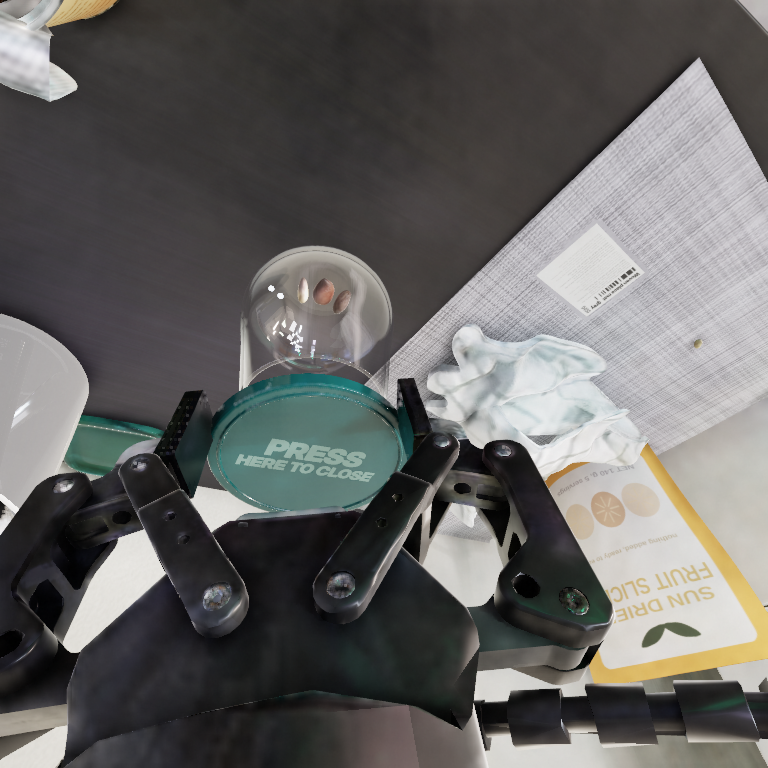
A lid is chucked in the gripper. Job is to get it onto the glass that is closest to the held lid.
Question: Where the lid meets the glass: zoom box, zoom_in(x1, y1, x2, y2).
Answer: zoom_in(160, 220, 480, 540)
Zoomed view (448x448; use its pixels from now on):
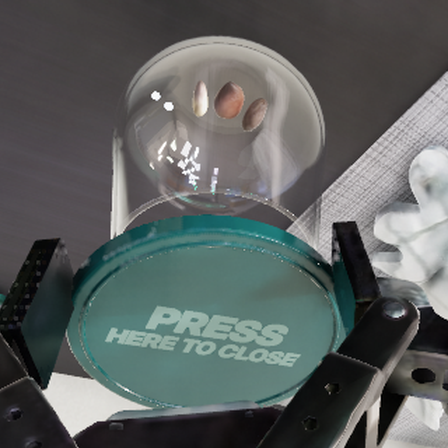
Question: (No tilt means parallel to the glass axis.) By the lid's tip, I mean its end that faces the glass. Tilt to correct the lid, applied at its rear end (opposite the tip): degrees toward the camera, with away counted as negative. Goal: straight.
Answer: -6°
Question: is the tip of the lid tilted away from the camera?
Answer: yes
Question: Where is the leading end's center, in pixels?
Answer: x=211, y=321
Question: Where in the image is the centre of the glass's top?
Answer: x=216, y=265
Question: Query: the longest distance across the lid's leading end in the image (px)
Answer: 280
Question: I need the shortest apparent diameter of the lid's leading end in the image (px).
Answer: 187
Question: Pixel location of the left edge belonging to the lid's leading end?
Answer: x=66, y=318
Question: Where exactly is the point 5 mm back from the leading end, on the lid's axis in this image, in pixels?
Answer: x=210, y=333
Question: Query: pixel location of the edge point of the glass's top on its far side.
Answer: x=212, y=325
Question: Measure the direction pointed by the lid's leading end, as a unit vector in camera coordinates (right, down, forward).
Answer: [-0.11, -0.64, 0.76]
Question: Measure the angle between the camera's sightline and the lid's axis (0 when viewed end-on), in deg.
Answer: 48
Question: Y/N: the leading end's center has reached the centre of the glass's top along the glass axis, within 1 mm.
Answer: No
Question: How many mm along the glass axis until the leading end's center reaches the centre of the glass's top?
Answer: 23.9 mm
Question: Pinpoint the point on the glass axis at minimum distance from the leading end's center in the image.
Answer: x=212, y=322
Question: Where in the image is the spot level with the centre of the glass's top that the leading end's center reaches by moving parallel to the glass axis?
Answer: x=214, y=264
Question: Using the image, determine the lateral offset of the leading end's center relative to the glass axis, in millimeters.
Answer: 0.6
